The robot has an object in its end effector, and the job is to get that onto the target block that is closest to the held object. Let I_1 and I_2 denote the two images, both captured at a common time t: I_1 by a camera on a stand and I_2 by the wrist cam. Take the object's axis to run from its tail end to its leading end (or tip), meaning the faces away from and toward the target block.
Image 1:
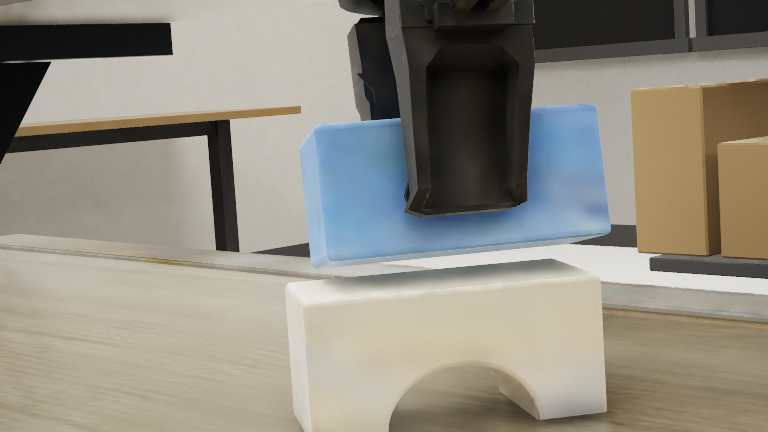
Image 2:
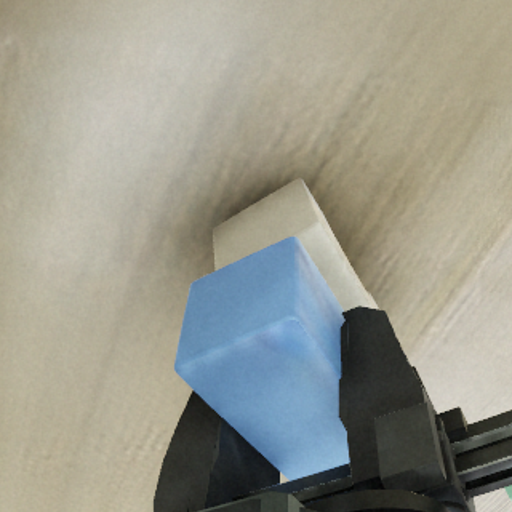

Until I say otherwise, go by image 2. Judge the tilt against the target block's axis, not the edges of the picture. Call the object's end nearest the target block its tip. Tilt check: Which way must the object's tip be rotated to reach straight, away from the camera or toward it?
The tip must be rotated 3.2° away from the camera.

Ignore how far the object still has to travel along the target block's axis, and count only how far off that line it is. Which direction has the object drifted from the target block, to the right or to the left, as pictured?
It has drifted to the left.

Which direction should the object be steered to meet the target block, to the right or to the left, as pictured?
It should be steered to the right.

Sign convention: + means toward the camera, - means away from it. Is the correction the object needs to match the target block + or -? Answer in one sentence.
The correction is -.

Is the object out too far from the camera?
No

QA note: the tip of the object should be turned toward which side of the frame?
Left

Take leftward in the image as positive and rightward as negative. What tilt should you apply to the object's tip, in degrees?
10.0°
